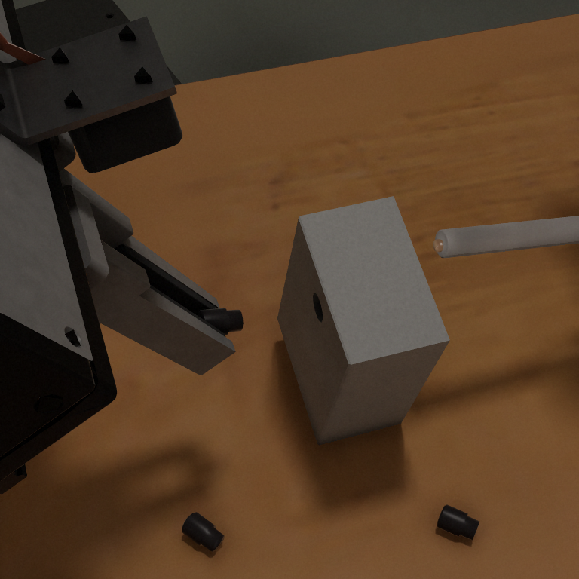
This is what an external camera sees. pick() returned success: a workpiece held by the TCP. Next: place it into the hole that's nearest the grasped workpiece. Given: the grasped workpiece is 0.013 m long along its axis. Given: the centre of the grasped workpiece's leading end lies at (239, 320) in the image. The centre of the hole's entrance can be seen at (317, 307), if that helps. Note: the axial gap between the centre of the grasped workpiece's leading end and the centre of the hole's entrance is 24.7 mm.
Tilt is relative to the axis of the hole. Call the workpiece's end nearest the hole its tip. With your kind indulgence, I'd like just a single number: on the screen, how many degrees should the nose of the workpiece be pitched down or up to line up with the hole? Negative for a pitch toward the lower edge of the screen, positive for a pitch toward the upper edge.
+8°

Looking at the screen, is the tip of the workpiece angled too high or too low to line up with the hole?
Too low

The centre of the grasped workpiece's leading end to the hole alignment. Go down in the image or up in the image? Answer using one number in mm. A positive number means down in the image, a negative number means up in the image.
2

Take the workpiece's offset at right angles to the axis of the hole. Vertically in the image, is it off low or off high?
High

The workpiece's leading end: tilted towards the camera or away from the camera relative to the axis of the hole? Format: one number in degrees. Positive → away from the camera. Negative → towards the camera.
10

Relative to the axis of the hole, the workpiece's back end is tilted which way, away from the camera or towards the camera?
Towards

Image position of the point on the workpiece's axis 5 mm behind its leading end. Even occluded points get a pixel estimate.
(223, 321)

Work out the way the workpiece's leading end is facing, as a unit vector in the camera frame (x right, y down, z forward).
[0.93, -0.07, 0.37]

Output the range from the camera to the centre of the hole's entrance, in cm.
32.3 cm

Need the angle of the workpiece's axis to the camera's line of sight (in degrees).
71

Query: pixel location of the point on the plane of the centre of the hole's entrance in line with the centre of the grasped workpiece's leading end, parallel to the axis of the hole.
(317, 302)

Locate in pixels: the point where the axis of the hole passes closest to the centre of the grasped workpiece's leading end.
(240, 325)
